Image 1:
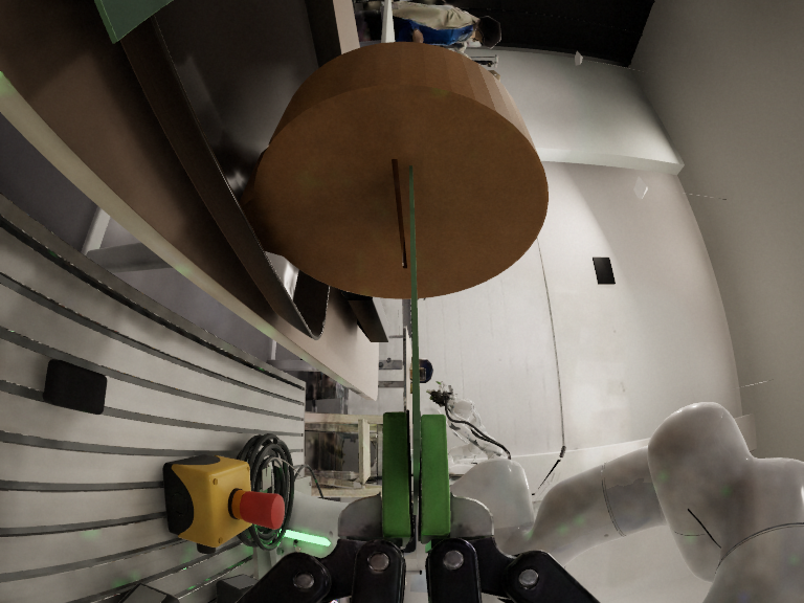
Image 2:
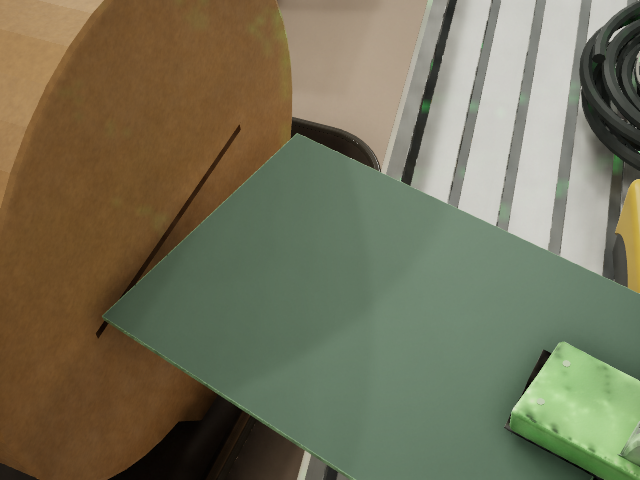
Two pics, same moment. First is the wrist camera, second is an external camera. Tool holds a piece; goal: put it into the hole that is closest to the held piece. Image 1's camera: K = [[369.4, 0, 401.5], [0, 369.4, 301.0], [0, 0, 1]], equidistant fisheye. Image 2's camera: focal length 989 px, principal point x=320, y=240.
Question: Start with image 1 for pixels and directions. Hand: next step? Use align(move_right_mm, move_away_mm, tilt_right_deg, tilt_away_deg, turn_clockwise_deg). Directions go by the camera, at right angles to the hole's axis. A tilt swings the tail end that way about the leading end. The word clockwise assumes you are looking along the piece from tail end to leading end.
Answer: align(-5.8, -0.1, 0, 13, -2)
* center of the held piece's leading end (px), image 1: x=412, y=238
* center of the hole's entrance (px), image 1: x=400, y=222
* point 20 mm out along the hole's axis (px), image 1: x=400, y=251
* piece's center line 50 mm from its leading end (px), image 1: x=413, y=313
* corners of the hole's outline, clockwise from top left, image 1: x=391, y=159, x=397, y=159, x=407, y=268, x=403, y=268
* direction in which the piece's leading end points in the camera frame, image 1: [0.01, -0.72, 0.70]
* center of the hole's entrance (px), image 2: x=174, y=223
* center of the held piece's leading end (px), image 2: x=206, y=219
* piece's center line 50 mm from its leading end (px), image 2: x=355, y=300
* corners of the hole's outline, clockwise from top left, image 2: x=239, y=123, x=240, y=129, x=98, y=339, x=95, y=333
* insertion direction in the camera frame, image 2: [-0.91, -0.28, 0.32]
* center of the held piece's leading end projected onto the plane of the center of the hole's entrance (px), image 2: x=170, y=208
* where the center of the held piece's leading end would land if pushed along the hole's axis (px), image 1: x=411, y=222

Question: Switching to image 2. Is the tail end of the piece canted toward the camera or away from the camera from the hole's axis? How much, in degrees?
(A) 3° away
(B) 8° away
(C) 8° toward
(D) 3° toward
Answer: C

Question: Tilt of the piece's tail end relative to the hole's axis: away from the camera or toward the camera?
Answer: toward
